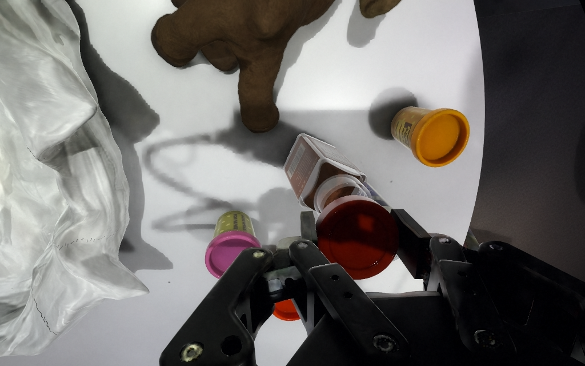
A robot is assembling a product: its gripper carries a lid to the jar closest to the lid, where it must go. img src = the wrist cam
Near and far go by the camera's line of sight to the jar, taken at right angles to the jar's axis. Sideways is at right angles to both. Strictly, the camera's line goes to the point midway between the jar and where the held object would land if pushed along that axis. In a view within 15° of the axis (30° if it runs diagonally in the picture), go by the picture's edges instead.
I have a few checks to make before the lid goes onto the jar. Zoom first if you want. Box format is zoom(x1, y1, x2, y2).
zoom(240, 140, 420, 320)
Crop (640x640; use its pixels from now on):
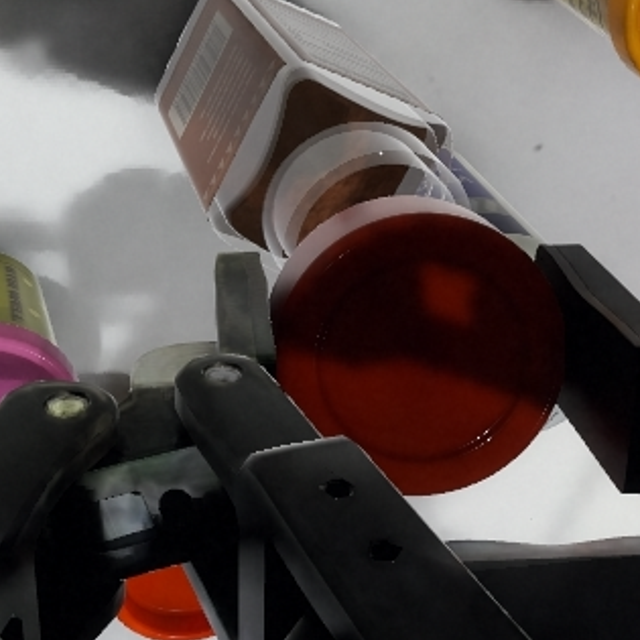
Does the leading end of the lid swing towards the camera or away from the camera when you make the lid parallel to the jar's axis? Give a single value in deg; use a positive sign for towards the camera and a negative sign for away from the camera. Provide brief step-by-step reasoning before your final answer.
If it were straight, the lid would be seen about 40° from end-on
It's seen about 22° from end-on
Its tail end leans 40 - 22 = 18° towards the camera, so its leading end points away from the camera
So: 18
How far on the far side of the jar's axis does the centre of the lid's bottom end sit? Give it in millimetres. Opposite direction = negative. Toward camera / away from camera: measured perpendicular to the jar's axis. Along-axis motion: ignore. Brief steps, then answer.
Leading end at [401, 330], jar at [379, 243]
Gap along the axis ≈ 32.3 mm
Pushed straight on, it lands at [337, 235]
Its miss has a component of 29.7 px towards the camera
Scale that way ≈ 4.36 px/mm
Offset = 29.7 / 4.36 = 6.8 mm
So: -6.8
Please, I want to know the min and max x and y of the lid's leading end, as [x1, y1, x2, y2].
[264, 195, 537, 460]
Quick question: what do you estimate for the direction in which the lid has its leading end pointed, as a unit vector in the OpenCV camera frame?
[-0.01, -0.14, 0.99]
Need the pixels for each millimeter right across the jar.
5.3
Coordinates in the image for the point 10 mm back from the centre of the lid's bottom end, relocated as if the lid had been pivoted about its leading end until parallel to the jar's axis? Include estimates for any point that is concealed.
[426, 367]
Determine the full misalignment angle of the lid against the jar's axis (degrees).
19°
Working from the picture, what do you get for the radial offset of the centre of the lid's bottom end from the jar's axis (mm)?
8.8 mm
